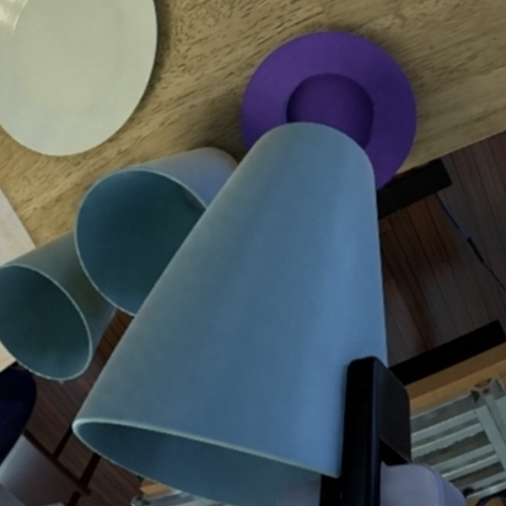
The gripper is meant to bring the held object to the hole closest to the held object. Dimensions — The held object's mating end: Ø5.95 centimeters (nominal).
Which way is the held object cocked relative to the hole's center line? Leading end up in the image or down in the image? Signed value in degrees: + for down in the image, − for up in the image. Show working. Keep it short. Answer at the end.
Leading end at [311, 172]
50 mm back along its center line: [284, 264]
If it were straight, that would be at [299, 213]
The difference has a component of 57.0 px down in the image
At about 2.78 px/mm, that's 57.0 / 2.78 = 20.5 mm
Its rear end leans asin(20.5 / 50) = 24° that way, so its leading end points up in the image
Answer: -24

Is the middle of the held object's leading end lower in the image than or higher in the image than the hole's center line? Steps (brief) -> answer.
Leading end at [311, 172], hole at [328, 120]
Gap along the axis ≈ 111.5 mm
Pushed straight in, it lands at [324, 128]
Its miss has a component of 8.8 px down in the image
Scale that way ≈ 1.51 px/mm
Offset = 8.8 / 1.51 = 5.8 mm
Answer: Lower
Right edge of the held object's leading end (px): [373, 177]
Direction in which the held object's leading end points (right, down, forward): [0.11, -0.75, 0.65]
